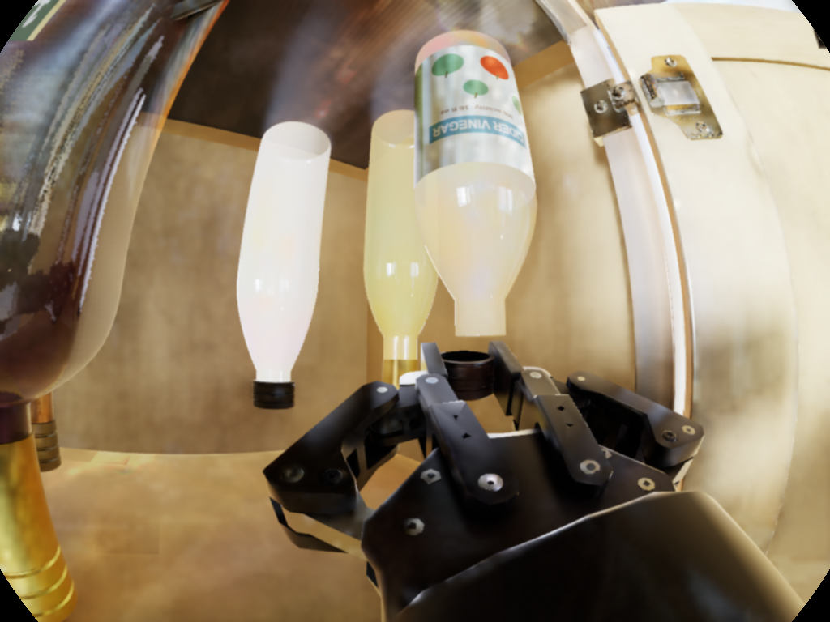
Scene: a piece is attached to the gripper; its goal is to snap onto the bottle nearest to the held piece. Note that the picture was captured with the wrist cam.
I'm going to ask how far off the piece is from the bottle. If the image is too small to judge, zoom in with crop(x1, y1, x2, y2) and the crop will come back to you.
crop(390, 300, 520, 430)
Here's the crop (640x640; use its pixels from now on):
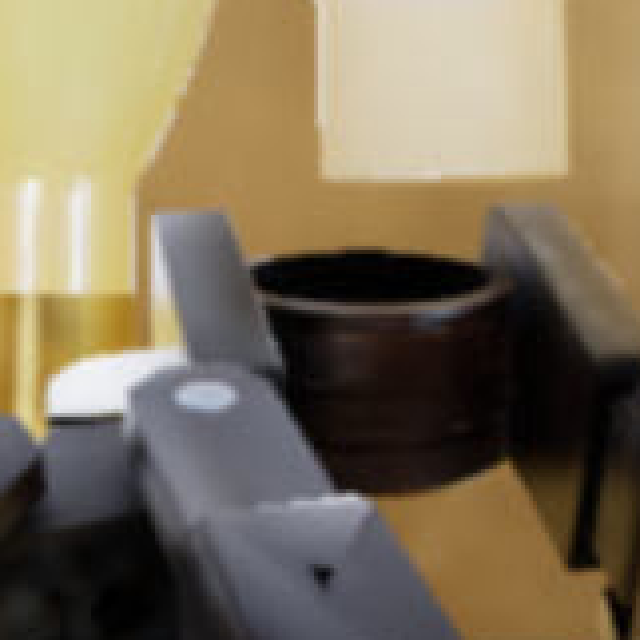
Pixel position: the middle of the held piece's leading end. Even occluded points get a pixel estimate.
(367, 276)
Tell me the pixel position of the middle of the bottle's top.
(445, 176)
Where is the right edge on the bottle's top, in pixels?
(570, 174)
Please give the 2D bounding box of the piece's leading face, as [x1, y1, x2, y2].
[216, 247, 517, 311]
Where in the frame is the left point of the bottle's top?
(319, 178)
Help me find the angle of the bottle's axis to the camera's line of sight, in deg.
87
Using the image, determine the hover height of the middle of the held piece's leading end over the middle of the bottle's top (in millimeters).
9.9
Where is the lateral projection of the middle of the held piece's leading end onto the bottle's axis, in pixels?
(446, 275)
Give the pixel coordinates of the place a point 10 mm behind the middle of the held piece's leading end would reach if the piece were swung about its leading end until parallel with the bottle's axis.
(367, 377)
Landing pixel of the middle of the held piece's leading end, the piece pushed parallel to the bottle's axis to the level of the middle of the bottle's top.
(366, 176)
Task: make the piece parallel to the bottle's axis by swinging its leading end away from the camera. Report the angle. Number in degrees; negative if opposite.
12
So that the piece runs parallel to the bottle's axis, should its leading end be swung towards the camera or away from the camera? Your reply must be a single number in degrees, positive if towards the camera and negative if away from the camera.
-12
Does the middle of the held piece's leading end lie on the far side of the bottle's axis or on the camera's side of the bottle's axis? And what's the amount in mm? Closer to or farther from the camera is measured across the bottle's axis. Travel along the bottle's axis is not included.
Unclear from this view: somewhere between 11.0 mm to the camera's side and 14.0 mm to the far side. I'd look again from closer, or from another side.
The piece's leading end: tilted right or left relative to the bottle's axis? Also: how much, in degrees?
1 degree right
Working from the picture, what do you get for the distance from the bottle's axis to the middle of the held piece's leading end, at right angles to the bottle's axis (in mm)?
8.4
